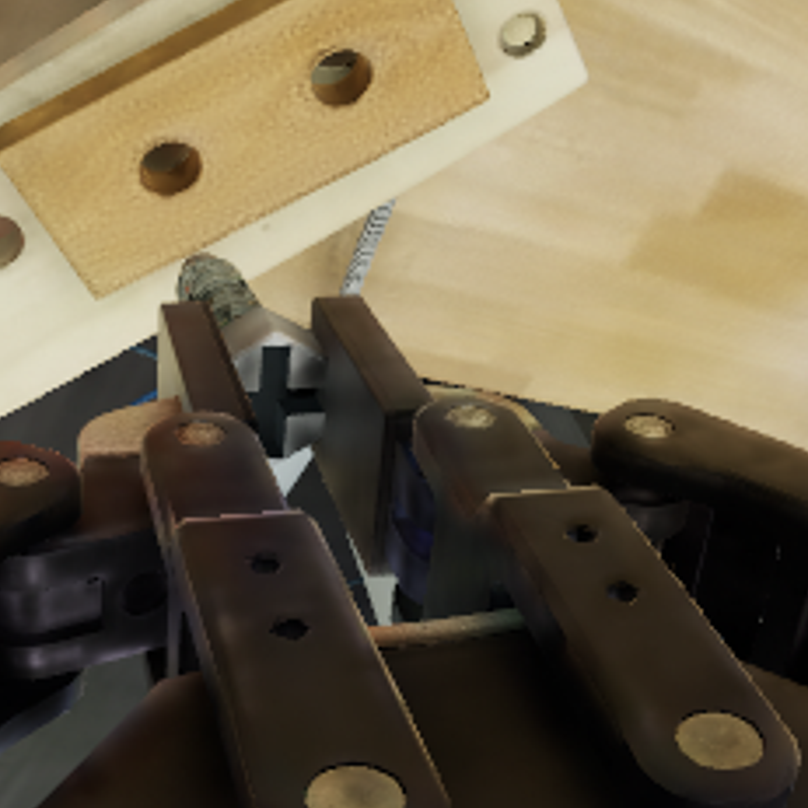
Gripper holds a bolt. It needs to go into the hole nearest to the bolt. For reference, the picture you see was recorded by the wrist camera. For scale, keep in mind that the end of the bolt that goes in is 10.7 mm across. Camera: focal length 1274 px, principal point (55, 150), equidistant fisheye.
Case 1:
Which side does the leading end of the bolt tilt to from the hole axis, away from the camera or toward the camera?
Away

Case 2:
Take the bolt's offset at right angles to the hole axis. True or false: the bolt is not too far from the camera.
True

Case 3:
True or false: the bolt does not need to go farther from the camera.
False

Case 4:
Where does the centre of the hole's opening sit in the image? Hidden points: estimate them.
(170, 169)

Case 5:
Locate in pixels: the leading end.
(201, 272)

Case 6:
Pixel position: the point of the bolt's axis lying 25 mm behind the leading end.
(231, 328)

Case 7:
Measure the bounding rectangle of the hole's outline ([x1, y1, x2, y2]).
[139, 142, 202, 196]

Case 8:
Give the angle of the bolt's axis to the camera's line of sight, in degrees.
22.3

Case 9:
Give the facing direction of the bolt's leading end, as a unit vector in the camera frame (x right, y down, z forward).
[-0.08, -0.24, 0.97]

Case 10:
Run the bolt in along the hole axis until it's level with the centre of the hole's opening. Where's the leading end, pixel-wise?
(164, 158)
